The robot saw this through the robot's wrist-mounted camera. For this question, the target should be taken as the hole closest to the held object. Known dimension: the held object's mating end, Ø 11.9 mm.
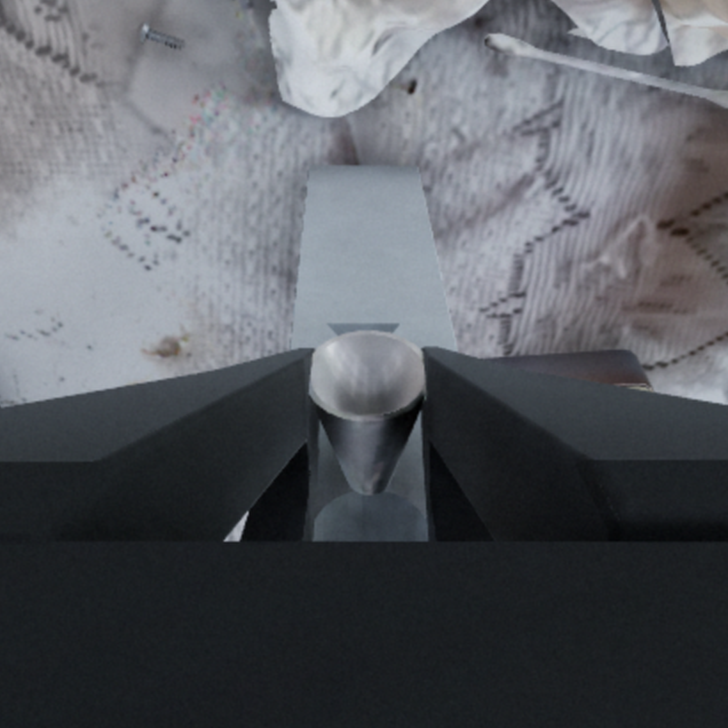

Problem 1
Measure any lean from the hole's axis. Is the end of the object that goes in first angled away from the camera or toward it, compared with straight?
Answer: away
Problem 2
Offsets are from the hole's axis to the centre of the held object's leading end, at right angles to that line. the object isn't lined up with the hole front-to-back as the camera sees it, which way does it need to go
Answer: forward, toward the camera
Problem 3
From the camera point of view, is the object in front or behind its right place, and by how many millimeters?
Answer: Behind, 5.4 mm
